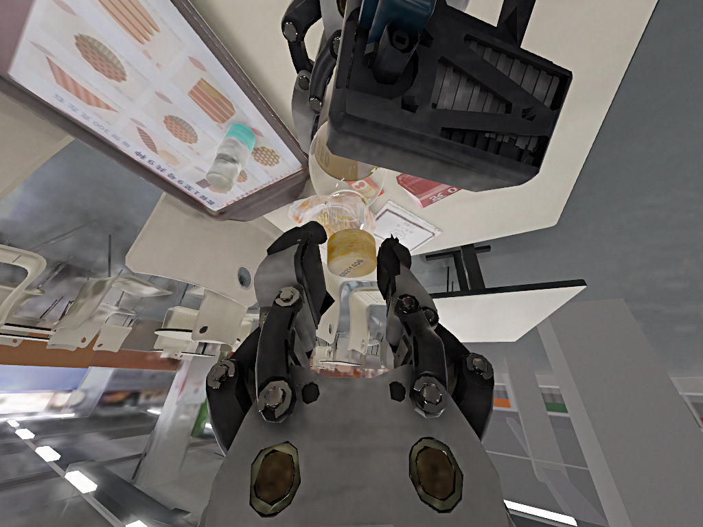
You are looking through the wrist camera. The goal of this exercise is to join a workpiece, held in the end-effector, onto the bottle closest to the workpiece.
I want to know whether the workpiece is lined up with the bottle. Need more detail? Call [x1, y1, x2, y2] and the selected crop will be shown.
[300, 190, 410, 300]
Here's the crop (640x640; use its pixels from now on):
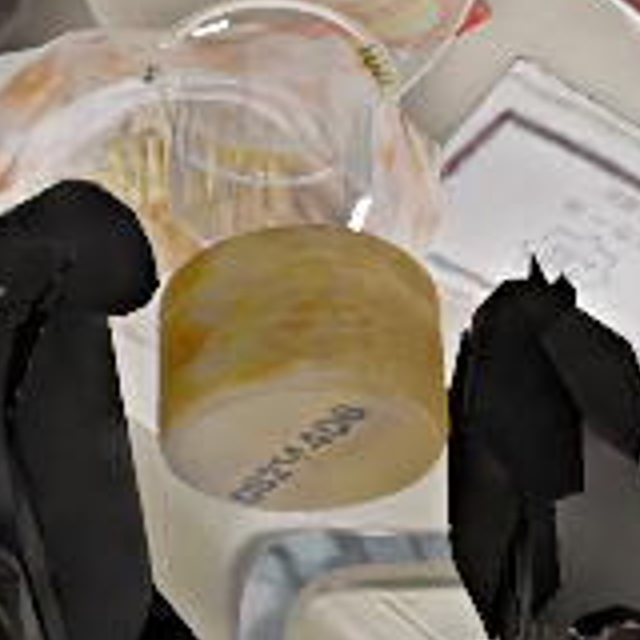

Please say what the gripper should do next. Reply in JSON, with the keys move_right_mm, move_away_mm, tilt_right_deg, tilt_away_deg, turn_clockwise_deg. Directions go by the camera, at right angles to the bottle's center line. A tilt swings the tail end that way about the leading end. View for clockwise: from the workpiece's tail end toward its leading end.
{"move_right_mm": -3.8, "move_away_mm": 2.8, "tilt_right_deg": -3, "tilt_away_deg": 1, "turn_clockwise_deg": 0}

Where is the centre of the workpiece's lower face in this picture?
(299, 310)

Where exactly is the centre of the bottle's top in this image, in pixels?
(268, 204)

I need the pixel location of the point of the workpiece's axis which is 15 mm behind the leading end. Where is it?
(303, 436)

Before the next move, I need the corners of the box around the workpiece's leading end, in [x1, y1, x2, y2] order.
[158, 221, 439, 383]

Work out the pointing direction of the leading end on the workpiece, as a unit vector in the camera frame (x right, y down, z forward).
[-0.03, -0.87, 0.49]

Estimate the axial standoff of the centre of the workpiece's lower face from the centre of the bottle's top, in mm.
16 mm

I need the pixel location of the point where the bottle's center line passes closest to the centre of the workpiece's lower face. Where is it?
(261, 323)
